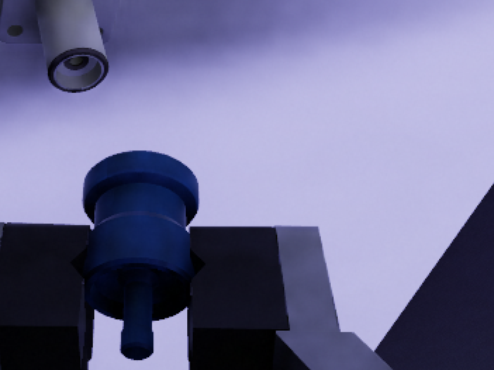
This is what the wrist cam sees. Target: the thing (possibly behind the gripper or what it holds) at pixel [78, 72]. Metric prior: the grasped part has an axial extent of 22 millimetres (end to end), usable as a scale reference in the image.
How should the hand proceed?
Swing the grasped part's tail end 13° to the right and 2° further from the camera, pivoting on its leading end. Shift the grasped part 4.3 mm to the left and 1.1 mm further from the camera. Then push it straight on.

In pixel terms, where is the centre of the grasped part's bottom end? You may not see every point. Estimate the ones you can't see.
(141, 185)

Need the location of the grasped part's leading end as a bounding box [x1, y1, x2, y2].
[83, 148, 198, 219]

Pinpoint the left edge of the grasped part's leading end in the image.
(84, 189)

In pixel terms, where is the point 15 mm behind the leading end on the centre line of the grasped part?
(138, 295)

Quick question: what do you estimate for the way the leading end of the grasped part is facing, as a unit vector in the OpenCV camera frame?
[0.02, -0.69, 0.72]

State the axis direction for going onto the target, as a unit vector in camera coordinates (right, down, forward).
[-0.20, -0.68, 0.70]

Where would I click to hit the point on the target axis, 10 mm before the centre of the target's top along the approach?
(91, 127)

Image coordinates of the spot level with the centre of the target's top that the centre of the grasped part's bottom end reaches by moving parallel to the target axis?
(108, 59)

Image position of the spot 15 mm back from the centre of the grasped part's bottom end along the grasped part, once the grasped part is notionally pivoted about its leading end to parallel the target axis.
(169, 293)
